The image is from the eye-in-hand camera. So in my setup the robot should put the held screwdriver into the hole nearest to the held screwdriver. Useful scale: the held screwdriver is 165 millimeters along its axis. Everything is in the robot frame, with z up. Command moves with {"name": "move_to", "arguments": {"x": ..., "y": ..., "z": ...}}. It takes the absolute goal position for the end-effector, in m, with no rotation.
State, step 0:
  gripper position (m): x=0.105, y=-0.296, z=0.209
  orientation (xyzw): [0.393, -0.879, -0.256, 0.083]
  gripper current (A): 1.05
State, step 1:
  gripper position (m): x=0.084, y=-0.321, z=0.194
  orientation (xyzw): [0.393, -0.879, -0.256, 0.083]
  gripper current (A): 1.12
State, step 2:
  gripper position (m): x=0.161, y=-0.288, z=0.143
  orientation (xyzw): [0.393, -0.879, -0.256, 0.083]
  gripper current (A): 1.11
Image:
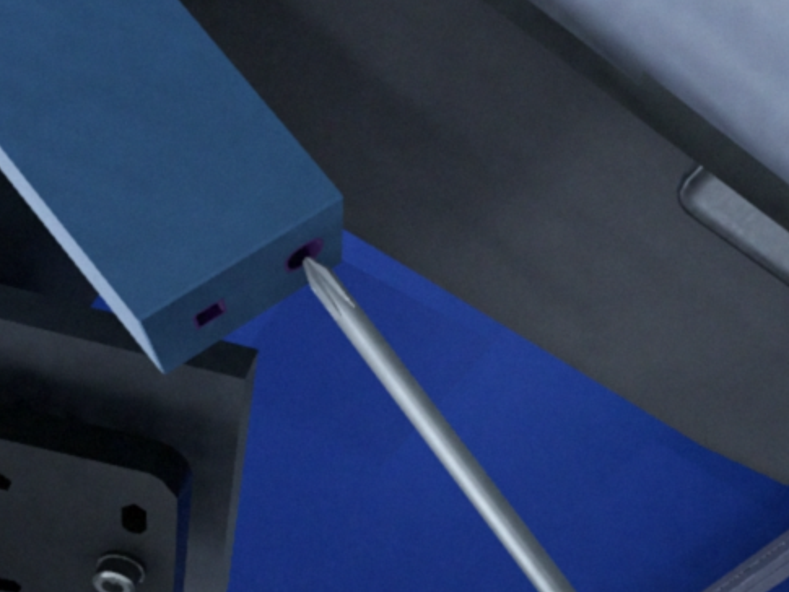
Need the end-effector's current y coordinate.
-0.288 m

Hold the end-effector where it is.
{"name": "move_to", "arguments": {"x": 0.161, "y": -0.288, "z": 0.143}}

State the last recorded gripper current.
1.11 A
